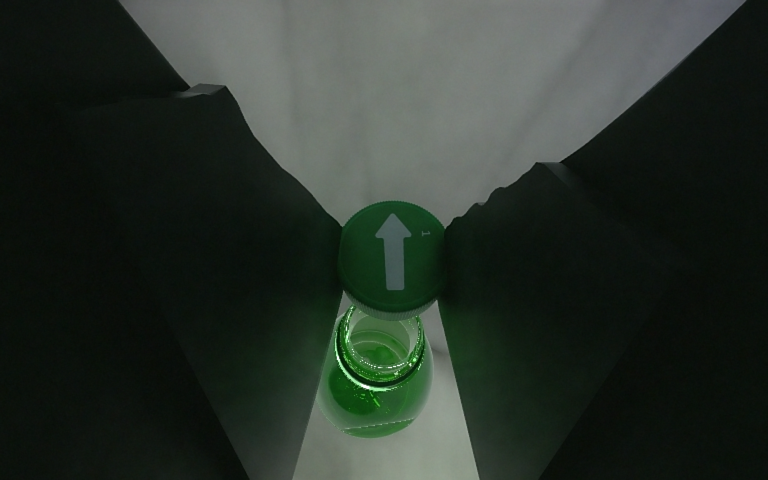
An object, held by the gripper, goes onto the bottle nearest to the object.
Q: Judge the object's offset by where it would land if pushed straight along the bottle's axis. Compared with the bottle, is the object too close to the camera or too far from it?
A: Too far

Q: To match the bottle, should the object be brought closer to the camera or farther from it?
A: Closer

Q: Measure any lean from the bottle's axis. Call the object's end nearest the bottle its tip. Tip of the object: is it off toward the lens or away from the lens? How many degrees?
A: Away from the lens, 10°

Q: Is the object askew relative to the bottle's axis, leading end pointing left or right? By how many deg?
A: right, 2 degrees
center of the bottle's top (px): (383, 328)
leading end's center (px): (392, 266)
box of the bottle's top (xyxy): [343, 291, 422, 370]
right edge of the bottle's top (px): (422, 338)
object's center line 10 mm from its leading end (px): (393, 254)
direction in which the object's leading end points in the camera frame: [0.00, 0.39, 0.92]
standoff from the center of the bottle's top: 19.1 mm
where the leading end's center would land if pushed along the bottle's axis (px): (386, 292)
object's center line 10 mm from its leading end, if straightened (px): (396, 249)
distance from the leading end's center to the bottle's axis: 12.0 mm
